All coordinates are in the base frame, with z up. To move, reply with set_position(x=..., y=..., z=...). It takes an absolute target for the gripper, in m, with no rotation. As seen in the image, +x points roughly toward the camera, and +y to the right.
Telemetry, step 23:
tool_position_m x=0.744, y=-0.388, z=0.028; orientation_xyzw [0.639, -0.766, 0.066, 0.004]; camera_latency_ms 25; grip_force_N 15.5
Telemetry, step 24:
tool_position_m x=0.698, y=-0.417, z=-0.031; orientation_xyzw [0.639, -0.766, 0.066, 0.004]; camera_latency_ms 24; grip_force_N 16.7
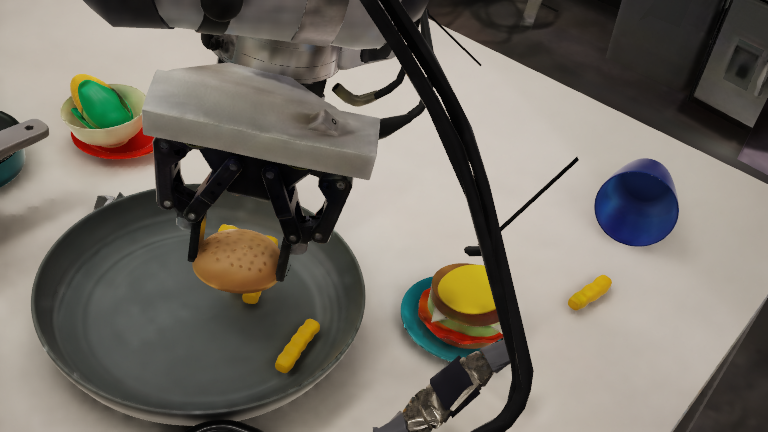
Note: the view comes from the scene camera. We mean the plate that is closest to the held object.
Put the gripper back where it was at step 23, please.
set_position(x=0.744, y=-0.388, z=0.028)

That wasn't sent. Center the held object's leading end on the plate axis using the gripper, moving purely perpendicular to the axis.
set_position(x=0.703, y=-0.441, z=-0.031)
